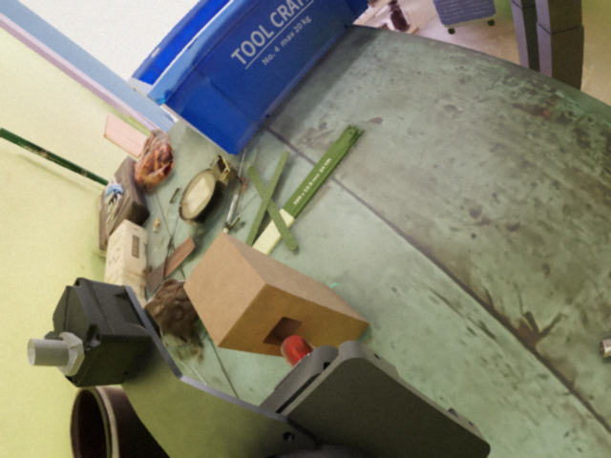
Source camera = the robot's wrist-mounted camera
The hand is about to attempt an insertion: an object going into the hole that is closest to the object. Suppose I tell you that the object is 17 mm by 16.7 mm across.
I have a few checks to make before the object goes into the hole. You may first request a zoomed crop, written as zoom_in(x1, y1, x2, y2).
zoom_in(230, 290, 330, 390)
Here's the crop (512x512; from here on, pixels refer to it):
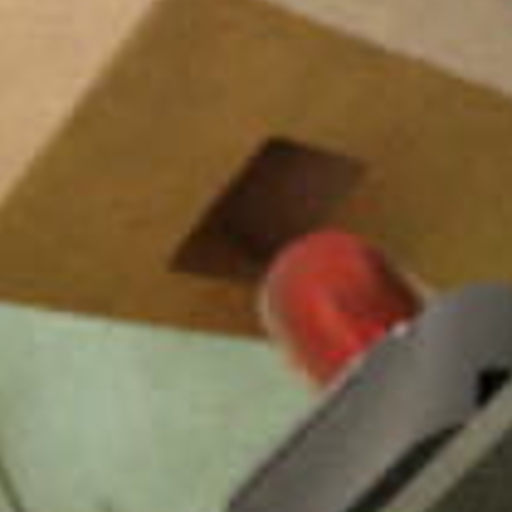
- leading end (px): x=304, y=260
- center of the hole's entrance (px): x=269, y=215
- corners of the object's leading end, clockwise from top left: x=250, y=277, x=308, y=222, x=354, y=244, x=300, y=295
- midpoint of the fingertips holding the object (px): x=488, y=440
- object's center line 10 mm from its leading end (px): x=354, y=317
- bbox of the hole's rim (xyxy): [161, 133, 372, 287]
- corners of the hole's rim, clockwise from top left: x=269, y=133, x=372, y=163, x=269, y=287, x=161, y=268
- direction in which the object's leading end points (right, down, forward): [-0.63, -0.55, 0.55]
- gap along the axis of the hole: 4.4 mm
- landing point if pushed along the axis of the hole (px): x=284, y=237
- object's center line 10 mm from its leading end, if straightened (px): x=350, y=314
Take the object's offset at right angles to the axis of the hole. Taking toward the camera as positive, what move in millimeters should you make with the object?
6.5 mm
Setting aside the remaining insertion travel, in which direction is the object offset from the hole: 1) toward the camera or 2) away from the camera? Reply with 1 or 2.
2
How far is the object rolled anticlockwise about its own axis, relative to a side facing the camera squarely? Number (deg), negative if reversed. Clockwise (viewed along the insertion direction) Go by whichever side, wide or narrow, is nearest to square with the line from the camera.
10
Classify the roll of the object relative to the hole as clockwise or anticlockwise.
clockwise
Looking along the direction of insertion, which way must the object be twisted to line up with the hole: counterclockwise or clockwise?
counterclockwise
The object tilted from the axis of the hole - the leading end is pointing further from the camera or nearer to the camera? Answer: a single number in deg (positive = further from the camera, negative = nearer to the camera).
-9
